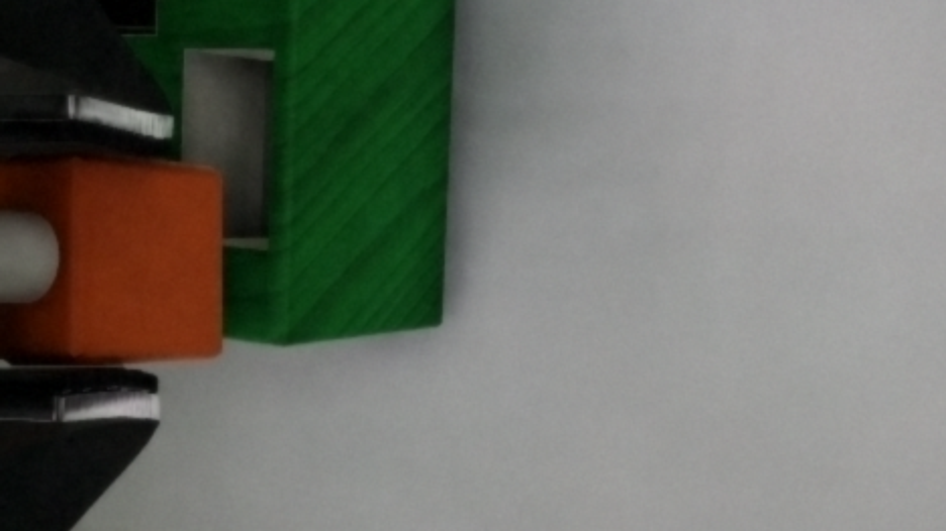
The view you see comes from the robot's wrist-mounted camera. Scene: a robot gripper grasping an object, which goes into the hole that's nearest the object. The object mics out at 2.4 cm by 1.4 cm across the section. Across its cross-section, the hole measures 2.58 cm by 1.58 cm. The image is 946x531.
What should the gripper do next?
Tilt the object's tail end 4 deg toward the bottom of the picture, pivoting on its leading end. Roll it 7 deg clockwise, as seen from its tail end. Move the object 0.015 m toward the top of the picture and 0.003 m to the far side. Then push it straight in.

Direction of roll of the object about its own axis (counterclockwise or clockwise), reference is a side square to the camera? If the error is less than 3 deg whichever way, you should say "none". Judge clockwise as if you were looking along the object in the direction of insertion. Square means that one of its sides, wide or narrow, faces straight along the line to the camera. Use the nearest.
Counterclockwise

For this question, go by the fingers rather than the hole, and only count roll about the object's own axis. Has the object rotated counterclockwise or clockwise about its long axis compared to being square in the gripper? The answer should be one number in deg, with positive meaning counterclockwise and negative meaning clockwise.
3

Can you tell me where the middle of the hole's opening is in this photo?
(220, 147)

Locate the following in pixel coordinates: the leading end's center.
(191, 265)

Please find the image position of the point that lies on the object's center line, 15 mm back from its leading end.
(95, 260)

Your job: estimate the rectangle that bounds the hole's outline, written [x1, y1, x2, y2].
[173, 45, 271, 252]

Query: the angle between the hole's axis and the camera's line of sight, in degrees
45 deg

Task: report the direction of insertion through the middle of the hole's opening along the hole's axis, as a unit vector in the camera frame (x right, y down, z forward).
[0.47, -0.04, 0.88]

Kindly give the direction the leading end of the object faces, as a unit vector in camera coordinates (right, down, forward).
[0.45, 0.03, 0.89]

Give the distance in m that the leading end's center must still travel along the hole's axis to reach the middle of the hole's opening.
0.009 m

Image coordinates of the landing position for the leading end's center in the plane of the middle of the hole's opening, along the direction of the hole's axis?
(241, 262)

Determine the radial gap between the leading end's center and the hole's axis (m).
0.015 m
